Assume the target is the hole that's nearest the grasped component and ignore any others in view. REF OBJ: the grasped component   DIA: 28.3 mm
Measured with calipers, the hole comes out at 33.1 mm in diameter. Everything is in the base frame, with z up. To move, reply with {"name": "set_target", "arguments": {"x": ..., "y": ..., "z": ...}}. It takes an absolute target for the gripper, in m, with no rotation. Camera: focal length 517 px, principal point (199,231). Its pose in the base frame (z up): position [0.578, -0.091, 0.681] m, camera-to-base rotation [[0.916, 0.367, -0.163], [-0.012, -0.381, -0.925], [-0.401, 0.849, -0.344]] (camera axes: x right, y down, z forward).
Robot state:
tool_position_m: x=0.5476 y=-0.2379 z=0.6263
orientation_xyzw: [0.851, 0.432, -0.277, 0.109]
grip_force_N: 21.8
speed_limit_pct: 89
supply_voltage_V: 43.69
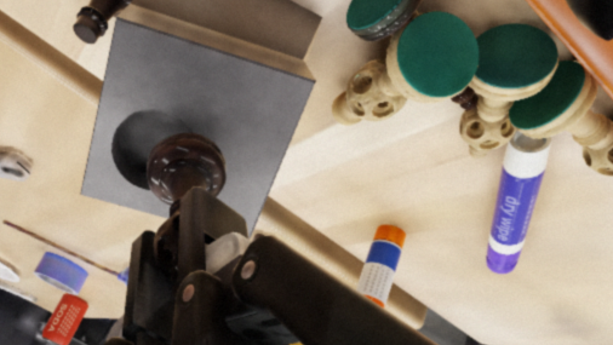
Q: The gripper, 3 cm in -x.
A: {"name": "set_target", "arguments": {"x": 0.5176, "y": -0.2379, "z": 0.6263}}

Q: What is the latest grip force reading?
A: 21.8 N
